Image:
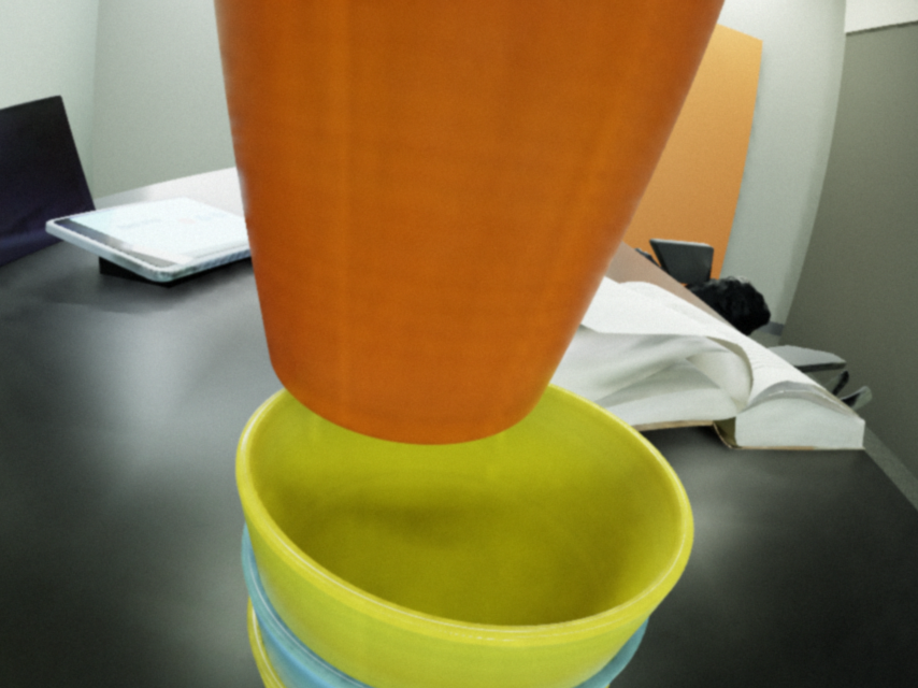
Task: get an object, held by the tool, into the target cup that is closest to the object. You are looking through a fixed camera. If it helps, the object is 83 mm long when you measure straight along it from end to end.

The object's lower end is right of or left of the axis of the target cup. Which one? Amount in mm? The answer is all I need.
Left, 14.9 mm
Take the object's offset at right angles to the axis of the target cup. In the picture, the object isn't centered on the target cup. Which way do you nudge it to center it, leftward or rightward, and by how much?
Rightward, 14.9 mm
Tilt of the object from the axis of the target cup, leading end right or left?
Left
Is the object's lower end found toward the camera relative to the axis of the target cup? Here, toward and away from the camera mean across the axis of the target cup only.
No
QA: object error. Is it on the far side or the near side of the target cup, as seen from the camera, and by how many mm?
Far side, 23.3 mm
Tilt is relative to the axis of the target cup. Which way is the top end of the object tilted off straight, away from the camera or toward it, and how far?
Toward the camera, 11 degrees
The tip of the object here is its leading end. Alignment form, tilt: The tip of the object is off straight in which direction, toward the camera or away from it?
The tip is off straight by 11° away from the camera.
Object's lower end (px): [408, 355]
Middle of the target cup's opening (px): [475, 454]
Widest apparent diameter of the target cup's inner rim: 438 px
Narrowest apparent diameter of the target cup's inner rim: 250 px
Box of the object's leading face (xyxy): [270, 291, 541, 450]
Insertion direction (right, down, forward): [-0.09, 0.87, 0.48]
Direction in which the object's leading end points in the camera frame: [-0.09, 0.77, 0.64]
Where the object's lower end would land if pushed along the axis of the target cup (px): [405, 382]
